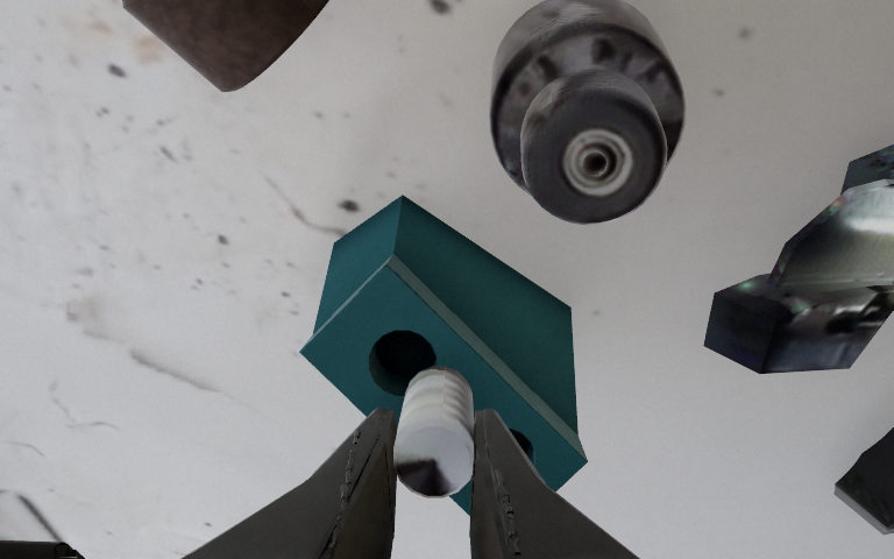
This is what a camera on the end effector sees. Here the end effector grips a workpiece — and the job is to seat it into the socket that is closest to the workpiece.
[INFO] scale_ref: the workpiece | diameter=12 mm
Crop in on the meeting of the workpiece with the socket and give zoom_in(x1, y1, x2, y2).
zoom_in(310, 270, 590, 550)
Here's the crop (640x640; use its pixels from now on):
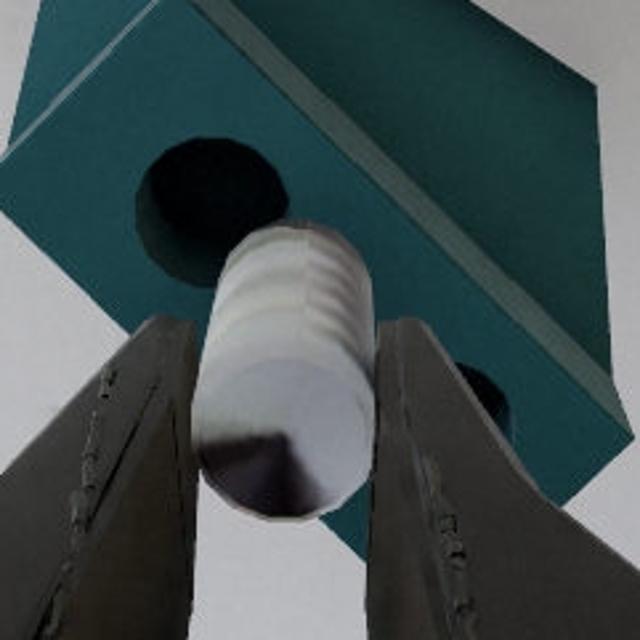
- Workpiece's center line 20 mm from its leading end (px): x=289, y=359
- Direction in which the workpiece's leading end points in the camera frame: [0.01, -0.12, 0.99]
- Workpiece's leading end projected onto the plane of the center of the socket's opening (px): x=302, y=220
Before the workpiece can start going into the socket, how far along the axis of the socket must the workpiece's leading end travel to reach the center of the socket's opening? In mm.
Unclear from nearly end-on: roughly 14 to 35 mm. A side view would settle it.
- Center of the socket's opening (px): x=211, y=213
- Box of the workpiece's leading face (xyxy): [219, 215, 370, 363]
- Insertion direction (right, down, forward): [0.02, -0.14, 0.99]
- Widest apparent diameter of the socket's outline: 157 px
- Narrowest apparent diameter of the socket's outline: 150 px
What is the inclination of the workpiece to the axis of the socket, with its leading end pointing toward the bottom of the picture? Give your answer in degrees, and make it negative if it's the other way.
+1
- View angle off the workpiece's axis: 14 deg
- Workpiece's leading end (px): x=295, y=289
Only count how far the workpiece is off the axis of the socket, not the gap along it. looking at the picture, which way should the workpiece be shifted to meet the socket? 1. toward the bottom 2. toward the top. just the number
2
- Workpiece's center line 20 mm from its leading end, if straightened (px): x=287, y=364
